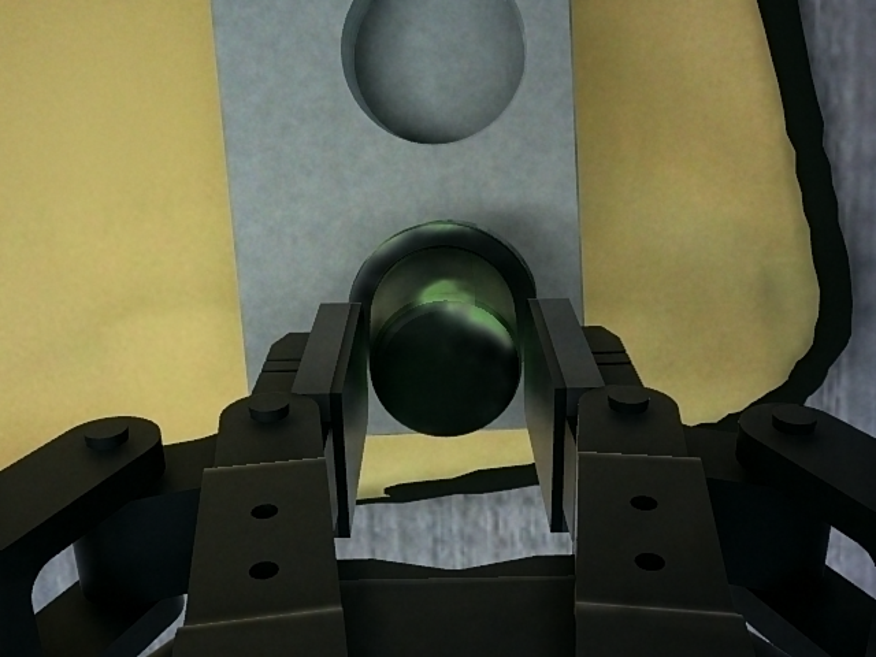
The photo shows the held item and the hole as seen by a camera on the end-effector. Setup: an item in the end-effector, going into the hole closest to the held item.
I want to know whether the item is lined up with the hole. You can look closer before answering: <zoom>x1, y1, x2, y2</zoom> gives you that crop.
<zoom>230, 90, 610, 470</zoom>
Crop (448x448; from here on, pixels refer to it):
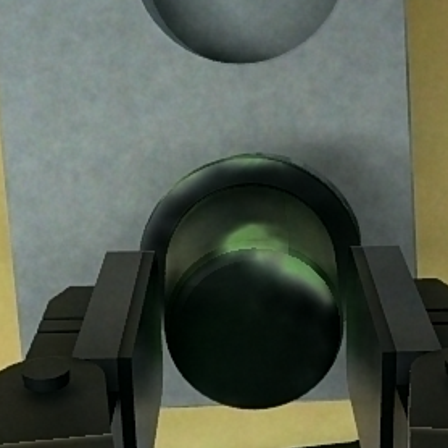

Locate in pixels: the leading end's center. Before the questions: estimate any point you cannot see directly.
[250, 264]

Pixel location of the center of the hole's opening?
[258, 258]

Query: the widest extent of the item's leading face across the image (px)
223 px

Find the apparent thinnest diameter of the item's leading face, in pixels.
211 px

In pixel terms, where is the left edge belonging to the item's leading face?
[139, 265]

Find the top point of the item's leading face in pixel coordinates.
[250, 154]

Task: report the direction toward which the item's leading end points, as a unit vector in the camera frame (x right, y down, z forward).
[-0.01, -0.32, 0.95]

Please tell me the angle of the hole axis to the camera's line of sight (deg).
9°

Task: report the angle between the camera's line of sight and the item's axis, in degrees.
18°

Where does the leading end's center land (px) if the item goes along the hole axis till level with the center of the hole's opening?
[258, 245]

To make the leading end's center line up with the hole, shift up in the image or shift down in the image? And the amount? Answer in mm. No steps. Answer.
Down, 2 mm

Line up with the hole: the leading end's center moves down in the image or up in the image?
Down

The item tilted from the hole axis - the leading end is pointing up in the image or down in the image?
Up

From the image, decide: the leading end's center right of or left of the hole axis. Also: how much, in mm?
0 mm

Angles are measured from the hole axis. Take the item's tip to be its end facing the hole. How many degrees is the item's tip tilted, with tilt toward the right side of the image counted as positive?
-5°

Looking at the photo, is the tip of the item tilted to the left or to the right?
To the left.
